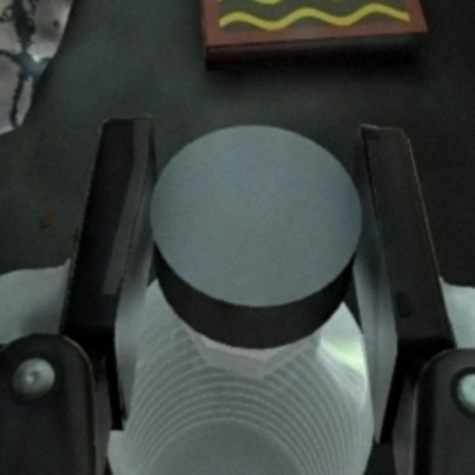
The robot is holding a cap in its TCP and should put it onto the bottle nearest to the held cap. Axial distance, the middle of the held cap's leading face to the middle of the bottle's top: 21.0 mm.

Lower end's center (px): (253, 253)
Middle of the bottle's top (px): (250, 287)
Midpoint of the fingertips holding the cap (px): (255, 163)
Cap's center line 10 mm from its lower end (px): (255, 215)
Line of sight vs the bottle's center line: 23°
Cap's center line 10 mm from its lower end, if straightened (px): (256, 222)
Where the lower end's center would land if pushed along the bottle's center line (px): (247, 308)
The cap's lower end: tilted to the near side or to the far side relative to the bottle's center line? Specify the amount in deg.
Near side, 6°
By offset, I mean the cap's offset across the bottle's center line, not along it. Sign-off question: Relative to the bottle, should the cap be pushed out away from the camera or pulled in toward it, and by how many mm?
Out away from the camera, 3.8 mm
